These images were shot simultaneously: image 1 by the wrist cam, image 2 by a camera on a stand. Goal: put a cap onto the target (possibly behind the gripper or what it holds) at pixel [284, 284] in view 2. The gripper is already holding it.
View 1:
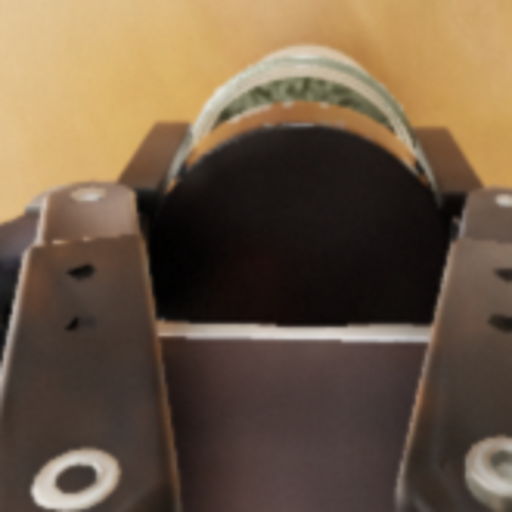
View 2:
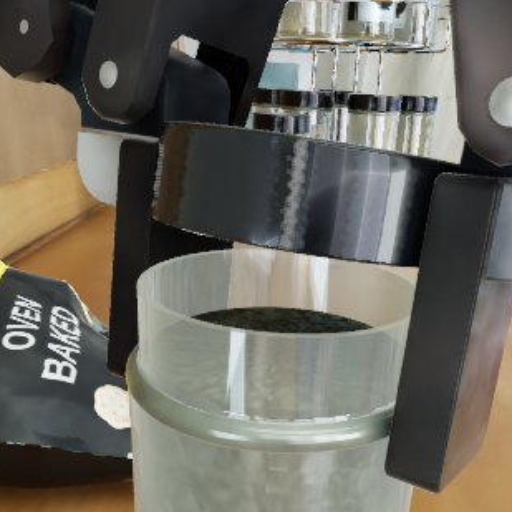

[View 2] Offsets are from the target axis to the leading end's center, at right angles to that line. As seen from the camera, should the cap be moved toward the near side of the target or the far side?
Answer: near

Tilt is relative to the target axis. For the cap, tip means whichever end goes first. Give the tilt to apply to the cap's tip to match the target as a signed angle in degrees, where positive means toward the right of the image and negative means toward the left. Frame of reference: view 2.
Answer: +5°

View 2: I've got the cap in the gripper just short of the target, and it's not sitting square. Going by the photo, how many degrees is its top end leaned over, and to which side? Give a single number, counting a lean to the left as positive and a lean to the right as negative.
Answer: -5°

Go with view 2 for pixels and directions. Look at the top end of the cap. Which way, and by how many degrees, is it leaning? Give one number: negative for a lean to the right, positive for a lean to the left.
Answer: -5°

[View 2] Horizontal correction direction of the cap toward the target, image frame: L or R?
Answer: L

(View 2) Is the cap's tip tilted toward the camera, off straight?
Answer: Yes.

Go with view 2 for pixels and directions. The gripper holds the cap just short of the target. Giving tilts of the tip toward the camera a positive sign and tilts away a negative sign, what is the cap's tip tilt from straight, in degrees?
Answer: +8°
